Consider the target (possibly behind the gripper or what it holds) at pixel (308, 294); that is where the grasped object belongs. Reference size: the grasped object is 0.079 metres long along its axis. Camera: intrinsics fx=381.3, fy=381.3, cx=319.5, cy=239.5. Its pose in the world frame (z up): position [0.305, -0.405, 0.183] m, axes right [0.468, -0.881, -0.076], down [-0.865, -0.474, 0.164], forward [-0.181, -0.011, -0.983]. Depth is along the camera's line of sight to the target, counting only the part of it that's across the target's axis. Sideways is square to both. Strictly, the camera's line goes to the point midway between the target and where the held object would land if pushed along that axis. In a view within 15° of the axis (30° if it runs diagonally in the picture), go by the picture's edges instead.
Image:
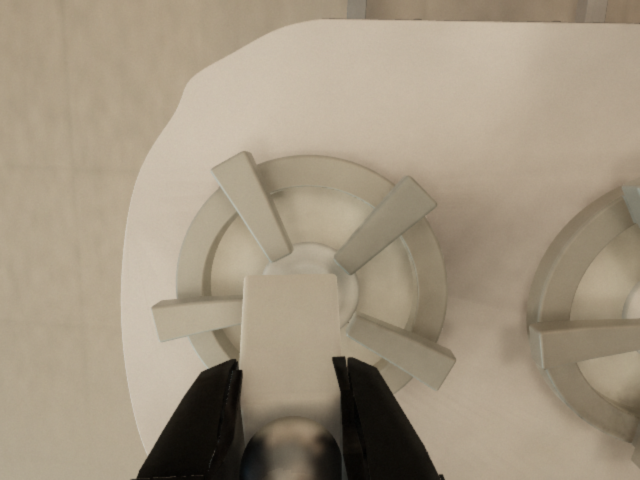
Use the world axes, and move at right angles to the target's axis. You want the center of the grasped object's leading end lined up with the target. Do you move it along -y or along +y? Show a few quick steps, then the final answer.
Move right ≈ 4.1 mm, along [0.13, -0.99, 0.00]
Move to the far side ≈ -1.1 mm, along [-0.99, -0.13, 0.00]
y: 4.1 × -0.99 + -1.1 × -0.13 = -3.9 mm
Answer: -y
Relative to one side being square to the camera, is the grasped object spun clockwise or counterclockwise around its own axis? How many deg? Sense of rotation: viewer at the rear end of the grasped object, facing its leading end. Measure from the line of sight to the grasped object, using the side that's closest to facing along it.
Counterclockwise, 1°
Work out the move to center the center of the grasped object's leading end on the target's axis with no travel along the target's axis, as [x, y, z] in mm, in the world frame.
[1.6, -3.9, 0.0]
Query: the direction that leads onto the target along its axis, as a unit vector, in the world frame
[0.00, 0.00, -1.00]
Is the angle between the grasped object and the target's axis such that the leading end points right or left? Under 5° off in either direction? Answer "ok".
Left
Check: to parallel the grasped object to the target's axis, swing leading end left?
No
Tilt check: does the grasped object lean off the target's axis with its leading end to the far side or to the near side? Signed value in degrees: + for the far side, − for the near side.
-10
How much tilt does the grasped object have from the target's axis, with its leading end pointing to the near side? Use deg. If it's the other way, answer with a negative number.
10
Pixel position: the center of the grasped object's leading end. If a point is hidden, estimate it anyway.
(291, 312)
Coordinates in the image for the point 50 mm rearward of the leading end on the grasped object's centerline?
(291, 411)
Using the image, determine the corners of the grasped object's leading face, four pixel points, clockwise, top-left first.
(243, 274), (336, 272), (334, 347), (249, 350)
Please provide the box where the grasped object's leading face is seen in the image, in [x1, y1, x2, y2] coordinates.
[243, 272, 336, 350]
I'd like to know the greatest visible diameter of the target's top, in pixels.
73 px
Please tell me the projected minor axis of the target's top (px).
69 px
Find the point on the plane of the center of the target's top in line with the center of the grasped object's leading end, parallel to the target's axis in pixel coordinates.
(299, 293)
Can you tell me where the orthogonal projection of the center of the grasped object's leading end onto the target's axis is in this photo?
(301, 314)
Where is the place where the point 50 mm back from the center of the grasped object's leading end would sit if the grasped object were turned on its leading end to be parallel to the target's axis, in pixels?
(264, 376)
